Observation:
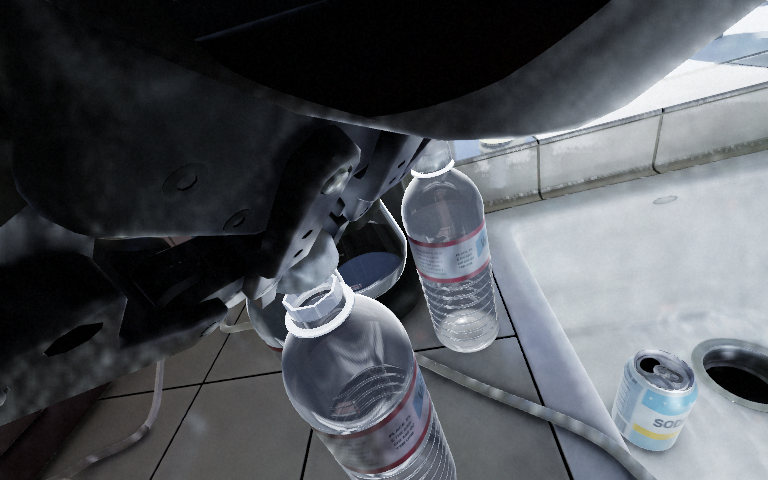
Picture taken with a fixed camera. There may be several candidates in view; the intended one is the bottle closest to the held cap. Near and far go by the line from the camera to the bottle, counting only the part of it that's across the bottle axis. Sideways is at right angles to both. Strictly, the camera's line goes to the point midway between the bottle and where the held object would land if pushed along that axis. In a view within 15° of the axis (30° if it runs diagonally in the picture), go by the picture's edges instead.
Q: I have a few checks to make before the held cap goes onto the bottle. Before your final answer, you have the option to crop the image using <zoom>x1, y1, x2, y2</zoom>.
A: <zoom>240, 210, 370, 340</zoom>
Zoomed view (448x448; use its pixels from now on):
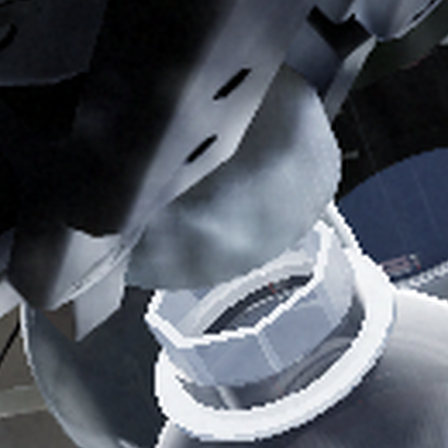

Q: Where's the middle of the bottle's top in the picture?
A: (240, 272)

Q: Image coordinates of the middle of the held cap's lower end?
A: (218, 195)

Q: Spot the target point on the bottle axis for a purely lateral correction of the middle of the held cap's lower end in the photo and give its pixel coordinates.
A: (203, 205)

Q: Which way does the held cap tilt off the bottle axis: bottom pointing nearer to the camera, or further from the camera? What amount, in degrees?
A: 8° further

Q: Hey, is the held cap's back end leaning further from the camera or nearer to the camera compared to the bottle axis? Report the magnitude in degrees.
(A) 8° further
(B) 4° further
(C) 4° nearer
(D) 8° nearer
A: D

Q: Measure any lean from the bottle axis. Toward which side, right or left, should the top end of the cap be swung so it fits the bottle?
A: left

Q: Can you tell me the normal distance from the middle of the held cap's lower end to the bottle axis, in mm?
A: 2
